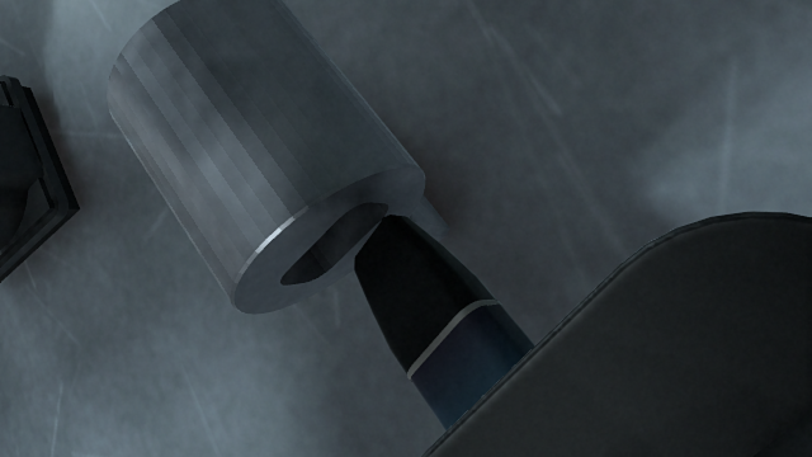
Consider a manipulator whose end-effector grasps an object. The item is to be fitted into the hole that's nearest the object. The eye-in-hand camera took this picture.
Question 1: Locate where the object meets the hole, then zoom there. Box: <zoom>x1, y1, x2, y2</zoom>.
<zoom>150, 77, 530, 457</zoom>
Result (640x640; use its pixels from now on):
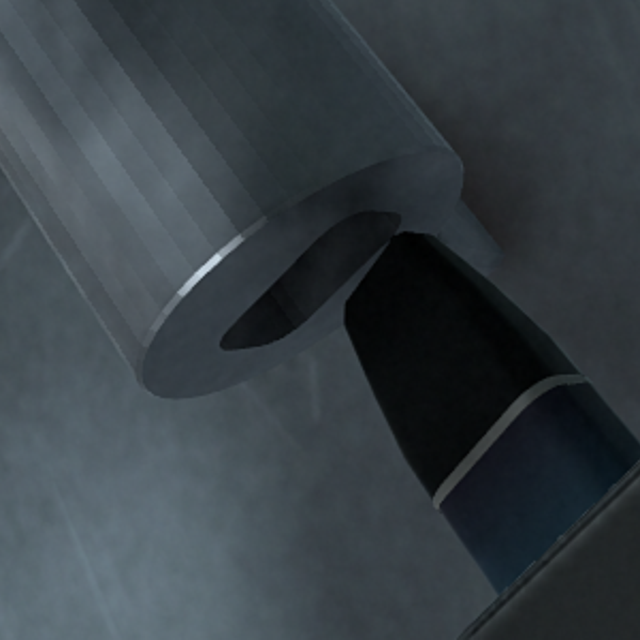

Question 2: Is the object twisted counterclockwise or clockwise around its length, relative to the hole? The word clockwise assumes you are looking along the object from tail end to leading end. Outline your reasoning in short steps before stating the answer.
Across its leading end, its midline runs from [347, 315] to [415, 224]
Matched to the hole, that would run from [342, 315] to [420, 225]
So it's rolled about 7° counterclockwise
So: Counterclockwise

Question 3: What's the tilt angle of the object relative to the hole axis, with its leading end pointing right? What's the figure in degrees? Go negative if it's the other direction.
0

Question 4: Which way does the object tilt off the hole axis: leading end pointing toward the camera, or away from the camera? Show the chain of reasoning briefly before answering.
If it were straight, the object would be seen about 73° from end-on
It's seen about 60° from end-on
Its tail end leans 73 - 60 = 13° toward the camera, so its leading end points away from the camera
So: Away

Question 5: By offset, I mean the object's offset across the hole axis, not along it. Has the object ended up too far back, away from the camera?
Yes

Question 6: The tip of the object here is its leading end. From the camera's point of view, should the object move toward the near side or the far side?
Toward the near side.

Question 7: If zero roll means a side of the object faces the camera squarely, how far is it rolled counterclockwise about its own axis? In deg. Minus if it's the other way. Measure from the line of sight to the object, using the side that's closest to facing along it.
30

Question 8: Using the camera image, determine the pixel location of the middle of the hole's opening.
[312, 282]

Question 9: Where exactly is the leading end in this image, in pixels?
[380, 271]

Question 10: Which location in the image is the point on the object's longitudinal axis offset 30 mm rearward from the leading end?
[526, 463]

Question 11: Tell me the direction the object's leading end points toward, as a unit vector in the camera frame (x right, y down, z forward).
[-0.55, -0.68, 0.49]

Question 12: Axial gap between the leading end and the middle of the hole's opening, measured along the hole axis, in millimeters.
2.7 mm

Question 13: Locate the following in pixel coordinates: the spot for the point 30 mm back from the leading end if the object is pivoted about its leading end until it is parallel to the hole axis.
[532, 473]

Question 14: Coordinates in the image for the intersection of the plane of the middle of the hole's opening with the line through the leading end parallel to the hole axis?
[367, 254]

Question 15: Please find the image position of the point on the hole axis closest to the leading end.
[325, 300]

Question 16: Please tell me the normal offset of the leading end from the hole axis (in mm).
8.3 mm
